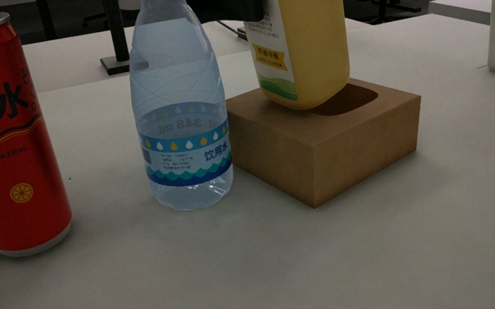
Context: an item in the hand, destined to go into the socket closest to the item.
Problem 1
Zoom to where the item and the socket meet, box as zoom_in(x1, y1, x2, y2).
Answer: zoom_in(170, 0, 430, 260)
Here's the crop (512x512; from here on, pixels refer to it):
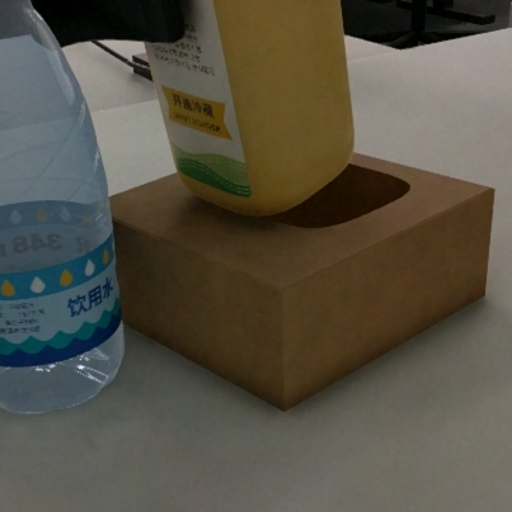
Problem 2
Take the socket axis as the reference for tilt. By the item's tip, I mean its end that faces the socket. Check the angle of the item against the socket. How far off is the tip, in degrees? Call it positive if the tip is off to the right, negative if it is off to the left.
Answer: +7°
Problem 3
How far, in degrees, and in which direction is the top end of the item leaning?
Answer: 7° to the left
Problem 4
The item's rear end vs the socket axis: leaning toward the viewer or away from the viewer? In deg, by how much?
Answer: 12° toward
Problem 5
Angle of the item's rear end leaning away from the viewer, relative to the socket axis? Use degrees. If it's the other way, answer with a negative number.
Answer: -12
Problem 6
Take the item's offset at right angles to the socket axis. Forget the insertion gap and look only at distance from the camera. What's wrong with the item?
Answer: Too close to the camera.
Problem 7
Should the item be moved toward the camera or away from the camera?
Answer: away from the camera
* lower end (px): (267, 171)
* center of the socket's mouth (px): (311, 189)
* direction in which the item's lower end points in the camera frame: [0.23, 0.76, 0.61]
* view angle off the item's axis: 59°
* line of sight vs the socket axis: 69°
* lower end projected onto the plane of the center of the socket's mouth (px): (267, 193)
